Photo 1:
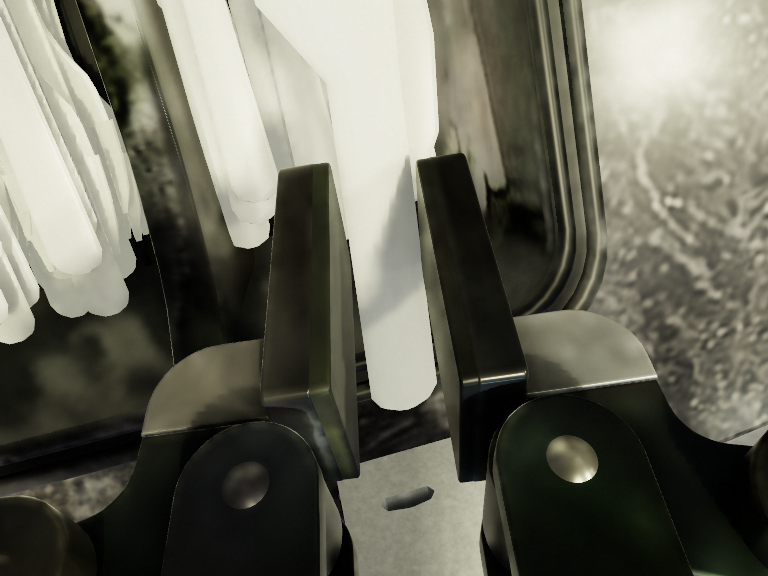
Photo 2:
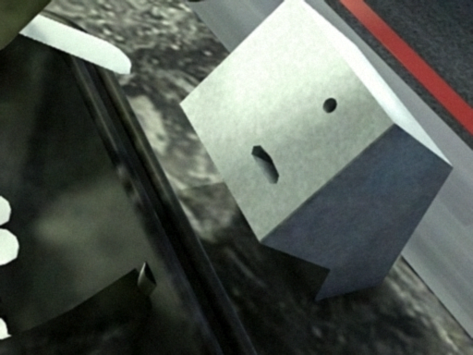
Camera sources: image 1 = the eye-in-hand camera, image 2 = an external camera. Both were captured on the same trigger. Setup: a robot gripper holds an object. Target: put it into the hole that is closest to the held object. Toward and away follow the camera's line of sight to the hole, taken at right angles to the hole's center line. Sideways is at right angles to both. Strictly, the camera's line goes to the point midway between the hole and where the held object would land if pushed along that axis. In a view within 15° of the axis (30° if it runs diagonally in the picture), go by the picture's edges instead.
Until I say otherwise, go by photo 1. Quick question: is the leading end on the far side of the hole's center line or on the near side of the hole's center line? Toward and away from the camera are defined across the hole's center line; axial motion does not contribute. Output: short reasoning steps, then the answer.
Photo 1: leading end at [407, 406], hole at [408, 499]
Photo 2: leading end at [128, 62], hole at [265, 163]
Let g be the gap along the axis, d the offset away from photo 1's camera, and s the offset to the right in photo 1
s ≈ 4.7 mm
In photo 1 it looks 17.0 mm out along the axis: 0.33 g + 0.94 d - 0.04 s = 17.0
In photo 2 it looks 41.6 mm out along the axis: 0.61 g + 0.38 d + 0.7 s = 41.6
Solving: g = 65.8 mm, d = -4.8 mm
So: near side
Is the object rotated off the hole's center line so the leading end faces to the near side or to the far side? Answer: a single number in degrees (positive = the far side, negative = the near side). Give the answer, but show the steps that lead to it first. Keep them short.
If it were straight, the object would be seen about 28° from end-on
It's seen about 35° from end-on
Its tail end leans 35 - 28 = 7° to the far side, so its leading end points to the near side
So: -7
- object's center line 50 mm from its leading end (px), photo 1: [372, 201]
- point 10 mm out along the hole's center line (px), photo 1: [405, 487]
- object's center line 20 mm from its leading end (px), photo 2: [61, 36]
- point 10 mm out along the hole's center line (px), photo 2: [247, 154]
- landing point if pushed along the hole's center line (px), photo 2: [271, 142]
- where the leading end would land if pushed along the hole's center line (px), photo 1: [427, 513]
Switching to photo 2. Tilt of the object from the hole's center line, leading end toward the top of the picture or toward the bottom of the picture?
up
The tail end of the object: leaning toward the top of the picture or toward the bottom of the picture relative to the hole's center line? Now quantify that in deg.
down, 7 deg
